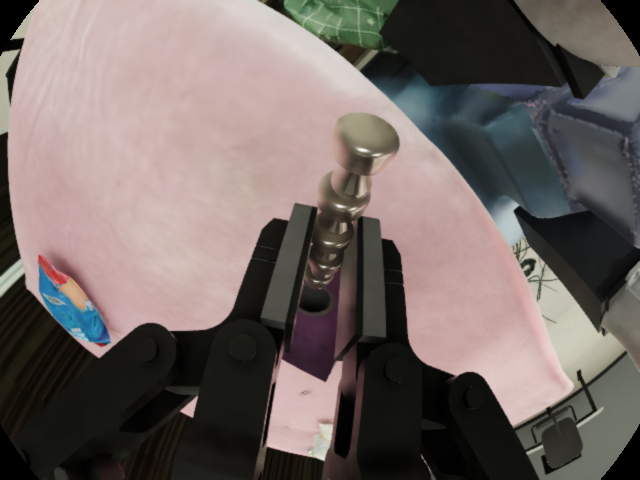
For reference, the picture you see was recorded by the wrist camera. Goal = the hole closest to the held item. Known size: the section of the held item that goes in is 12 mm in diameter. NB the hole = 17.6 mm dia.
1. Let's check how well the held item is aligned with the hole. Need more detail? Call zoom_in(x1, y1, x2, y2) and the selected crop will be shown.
zoom_in(200, 180, 380, 360)
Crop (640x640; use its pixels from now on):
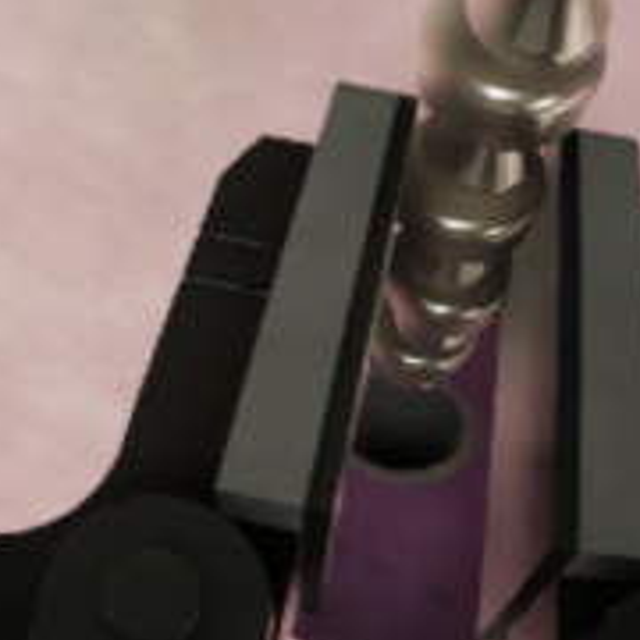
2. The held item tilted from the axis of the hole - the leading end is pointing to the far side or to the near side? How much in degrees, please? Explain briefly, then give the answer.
If it were straight, the held item would be seen about 49° from end-on
It's seen about 18° from end-on
Its rear end leans 49 - 18 = 31° to the near side, so its leading end points to the far side
Answer: far side, 31°
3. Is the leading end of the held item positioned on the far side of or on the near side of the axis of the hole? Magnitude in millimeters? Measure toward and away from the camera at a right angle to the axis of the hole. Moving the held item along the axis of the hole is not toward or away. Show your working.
Leading end at [411, 361], hole at [399, 420]
Gap along the axis ≈ 10.3 mm
Pushed straight in, it lands at [399, 419]
Its miss has a component of 1.1 px to the far side
Scale that way ≈ 5.31 px/mm
Offset = 1.1 / 5.31 = 0.2 mm
Answer: far side, 0.2 mm
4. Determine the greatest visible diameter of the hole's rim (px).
134 px
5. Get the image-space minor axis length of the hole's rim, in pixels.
93 px
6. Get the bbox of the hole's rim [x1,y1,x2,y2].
[332, 374, 465, 470]
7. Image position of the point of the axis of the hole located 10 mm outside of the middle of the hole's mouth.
[411, 364]
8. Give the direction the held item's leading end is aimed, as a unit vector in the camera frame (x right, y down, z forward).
[-0.11, 0.44, 0.89]
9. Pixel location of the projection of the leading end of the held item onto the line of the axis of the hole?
[412, 363]
